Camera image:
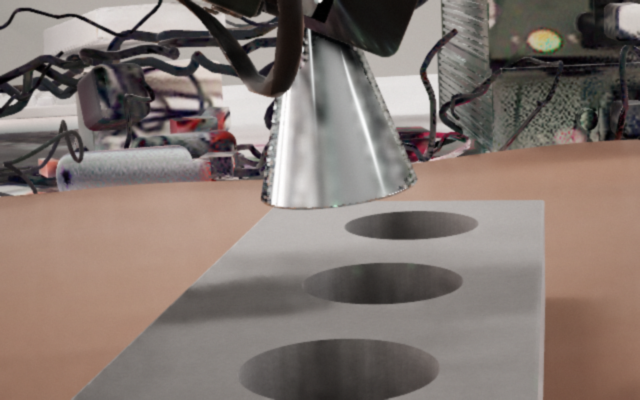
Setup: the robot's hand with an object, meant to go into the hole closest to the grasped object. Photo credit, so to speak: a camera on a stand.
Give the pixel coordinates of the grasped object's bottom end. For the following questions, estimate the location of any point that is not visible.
(339, 189)
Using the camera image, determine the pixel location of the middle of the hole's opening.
(382, 282)
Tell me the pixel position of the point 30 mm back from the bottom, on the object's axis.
(325, 82)
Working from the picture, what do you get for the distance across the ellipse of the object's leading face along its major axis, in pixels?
158 px
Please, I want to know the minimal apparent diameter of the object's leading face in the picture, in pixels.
34 px
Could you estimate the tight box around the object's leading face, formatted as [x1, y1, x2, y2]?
[260, 170, 417, 210]
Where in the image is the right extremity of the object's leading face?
(417, 179)
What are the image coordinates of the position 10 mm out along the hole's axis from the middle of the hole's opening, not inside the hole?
(381, 247)
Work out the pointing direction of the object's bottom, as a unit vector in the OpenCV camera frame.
[0.13, 0.97, 0.22]
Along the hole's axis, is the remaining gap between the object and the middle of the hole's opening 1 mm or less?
No
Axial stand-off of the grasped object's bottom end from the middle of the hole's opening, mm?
27.7 mm
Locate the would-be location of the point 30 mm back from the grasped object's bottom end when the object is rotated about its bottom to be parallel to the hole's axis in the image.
(334, 81)
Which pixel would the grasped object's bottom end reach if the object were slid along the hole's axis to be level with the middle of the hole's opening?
(342, 285)
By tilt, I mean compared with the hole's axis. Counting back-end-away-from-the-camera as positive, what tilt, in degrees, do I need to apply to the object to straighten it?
2 degrees
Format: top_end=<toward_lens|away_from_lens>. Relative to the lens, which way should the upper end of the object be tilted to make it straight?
top_end=away_from_lens
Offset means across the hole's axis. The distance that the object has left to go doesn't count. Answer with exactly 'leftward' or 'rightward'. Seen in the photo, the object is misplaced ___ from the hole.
leftward
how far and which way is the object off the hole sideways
11.2 mm left
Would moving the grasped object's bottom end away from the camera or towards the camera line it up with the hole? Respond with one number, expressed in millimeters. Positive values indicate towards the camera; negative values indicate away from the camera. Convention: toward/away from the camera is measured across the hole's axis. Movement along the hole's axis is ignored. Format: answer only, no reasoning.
-2.5
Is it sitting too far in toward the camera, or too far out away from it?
Too far in toward the camera
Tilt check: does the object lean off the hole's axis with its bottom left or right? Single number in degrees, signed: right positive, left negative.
5
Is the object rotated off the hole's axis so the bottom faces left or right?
Right
